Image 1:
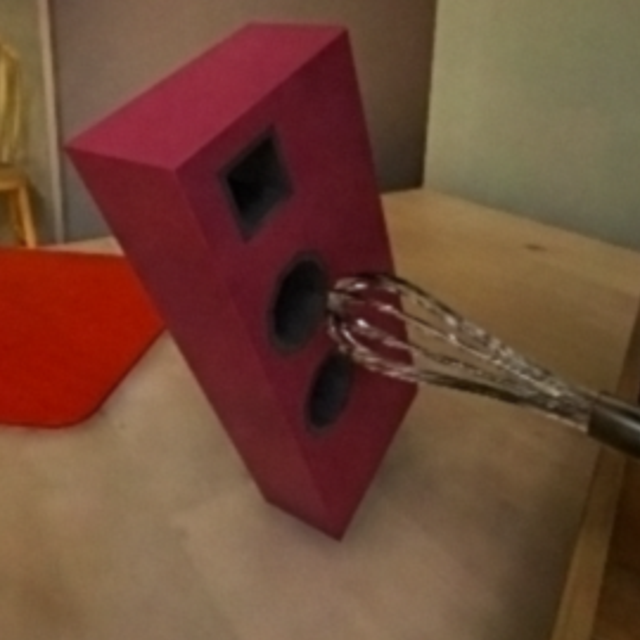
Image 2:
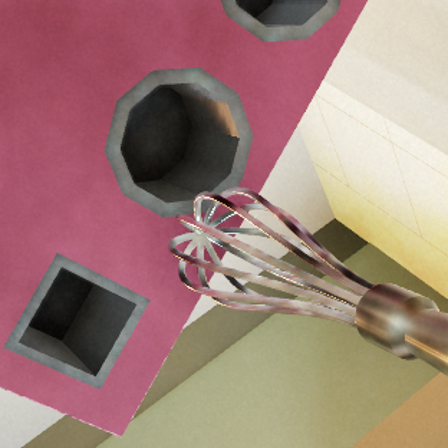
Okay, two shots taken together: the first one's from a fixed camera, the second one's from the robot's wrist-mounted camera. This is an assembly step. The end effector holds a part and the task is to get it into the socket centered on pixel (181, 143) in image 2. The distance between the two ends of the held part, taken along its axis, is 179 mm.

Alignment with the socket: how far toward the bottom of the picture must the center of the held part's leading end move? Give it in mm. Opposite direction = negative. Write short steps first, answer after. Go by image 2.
Leading end at [201, 232], socket at [181, 143]
Gap along the axis ≈ 15.7 mm
Pushed straight in, it lands at [171, 217]
Its miss has a component of 73.0 px toward the bottom of the picture
Scale that way ≈ 5.51 px/mm
Offset = 73.0 / 5.51 = 13.2 mm
So: -13.2

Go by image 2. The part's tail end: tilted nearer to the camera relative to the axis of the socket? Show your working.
Leading end at [201, 232]
50 mm back along its center line: [358, 303]
If it were straight, that would be at [331, 296]
The difference has a component of 28.8 px further from the camera
At about 6.49 px/mm, that's 28.8 / 6.49 = 4.4 mm
Its tail end leans asin(4.4 / 50) = 5° that way, so its leading end points nearer to the camera
So: No
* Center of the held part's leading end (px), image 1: [332, 299]
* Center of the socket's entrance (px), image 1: [300, 302]
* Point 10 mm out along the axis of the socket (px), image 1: [334, 313]
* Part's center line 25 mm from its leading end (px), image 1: [433, 343]
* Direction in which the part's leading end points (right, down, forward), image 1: [-0.81, -0.24, 0.53]
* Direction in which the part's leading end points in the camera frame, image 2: [-0.61, -0.27, 0.75]
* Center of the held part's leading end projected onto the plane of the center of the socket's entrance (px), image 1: [275, 281]

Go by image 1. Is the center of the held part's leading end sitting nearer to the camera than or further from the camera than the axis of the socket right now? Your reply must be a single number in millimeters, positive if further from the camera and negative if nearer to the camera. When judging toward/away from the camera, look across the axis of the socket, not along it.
-13.4

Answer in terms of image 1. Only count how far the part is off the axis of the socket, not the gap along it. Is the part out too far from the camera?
No

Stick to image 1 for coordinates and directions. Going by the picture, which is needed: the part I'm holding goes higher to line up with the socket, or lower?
lower
